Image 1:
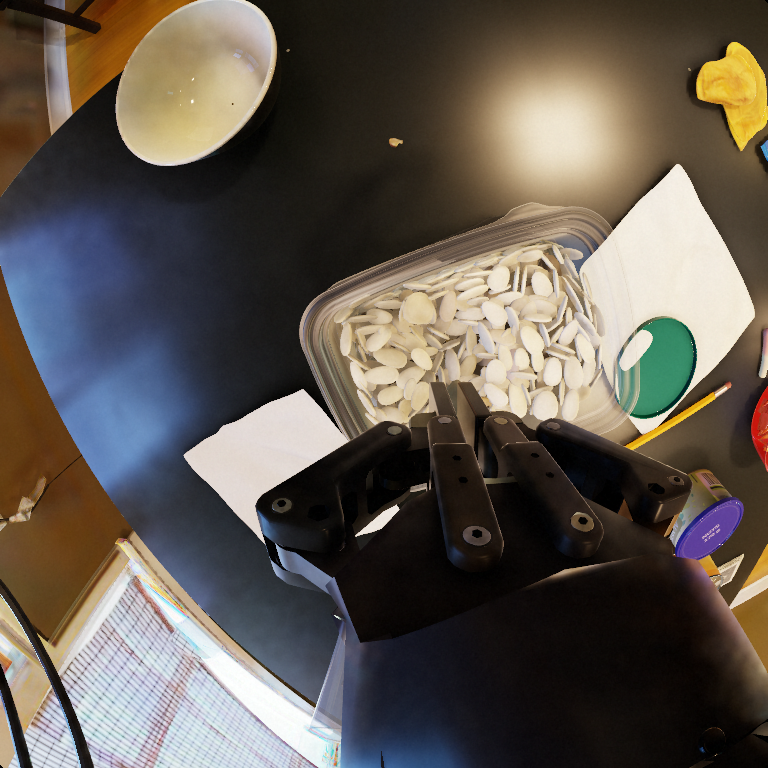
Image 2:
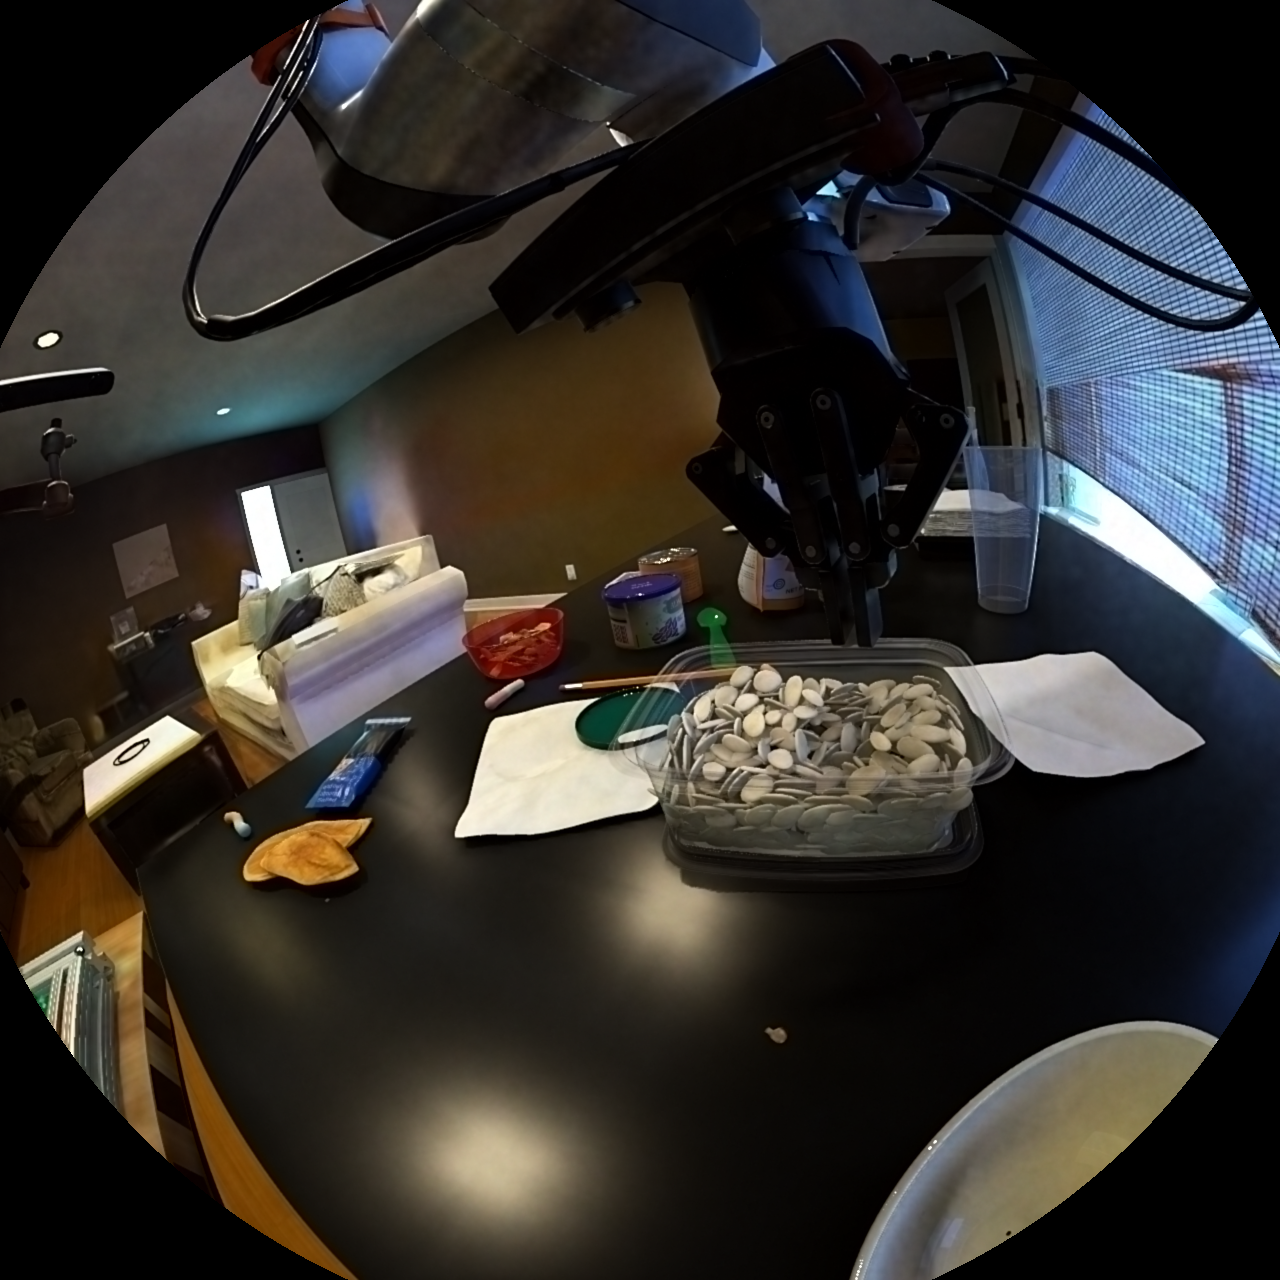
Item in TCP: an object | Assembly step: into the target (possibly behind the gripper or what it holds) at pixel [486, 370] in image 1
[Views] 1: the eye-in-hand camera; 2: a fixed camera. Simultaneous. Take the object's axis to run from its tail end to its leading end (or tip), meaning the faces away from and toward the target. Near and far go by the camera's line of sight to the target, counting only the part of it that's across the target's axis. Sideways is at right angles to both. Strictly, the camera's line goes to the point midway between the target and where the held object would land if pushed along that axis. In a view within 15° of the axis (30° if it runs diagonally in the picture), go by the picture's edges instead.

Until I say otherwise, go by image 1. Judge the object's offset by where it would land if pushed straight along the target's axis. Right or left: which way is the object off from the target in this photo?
It's off to the left.
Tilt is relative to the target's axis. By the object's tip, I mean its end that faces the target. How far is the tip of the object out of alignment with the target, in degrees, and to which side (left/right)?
13.7 degrees, left
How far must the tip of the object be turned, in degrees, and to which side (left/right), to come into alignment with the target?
13.7 degrees, right
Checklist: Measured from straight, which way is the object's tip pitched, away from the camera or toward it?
The tip is pitched 8.1° away from the camera.
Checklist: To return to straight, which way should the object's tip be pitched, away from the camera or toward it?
The tip should be pitched 8.1° toward the camera.
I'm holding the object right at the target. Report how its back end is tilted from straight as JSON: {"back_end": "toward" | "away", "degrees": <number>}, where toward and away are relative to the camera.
{"back_end": "toward", "degrees": 8.1}
